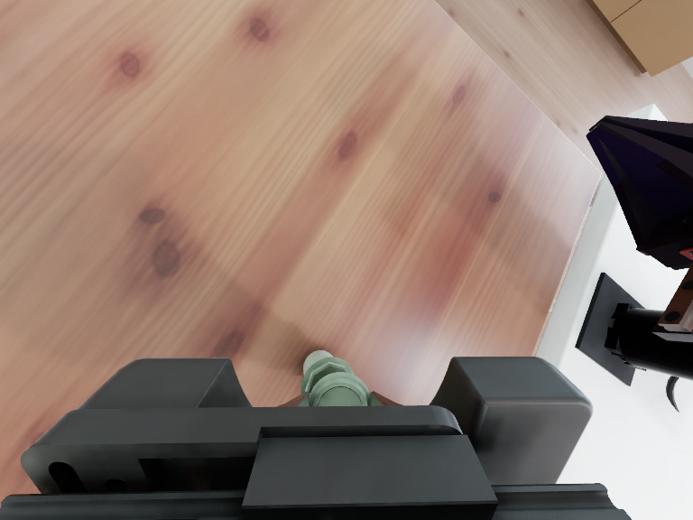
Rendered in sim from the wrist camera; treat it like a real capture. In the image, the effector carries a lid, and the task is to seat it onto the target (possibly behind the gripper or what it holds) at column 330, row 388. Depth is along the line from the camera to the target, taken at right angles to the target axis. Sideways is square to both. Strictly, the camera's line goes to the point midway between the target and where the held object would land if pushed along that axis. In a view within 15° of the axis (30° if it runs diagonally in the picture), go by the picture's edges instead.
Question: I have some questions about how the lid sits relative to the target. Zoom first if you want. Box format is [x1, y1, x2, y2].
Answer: [270, 320, 410, 460]
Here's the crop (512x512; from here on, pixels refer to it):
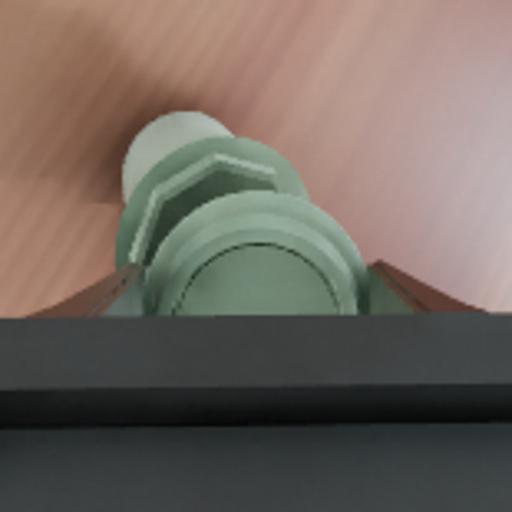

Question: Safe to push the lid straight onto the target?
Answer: No. Tilt the lid's rear end 14° to the right and 7° further from the camera, pivoting on its leading end. Move the lid 3.5 mm nearer to the camera. Then push it straight on.
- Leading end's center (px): (257, 306)
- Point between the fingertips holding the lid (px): (252, 285)
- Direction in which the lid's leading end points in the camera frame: [-0.03, 0.05, 1.00]
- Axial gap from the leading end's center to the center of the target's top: 14.0 mm
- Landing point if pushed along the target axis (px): (235, 265)
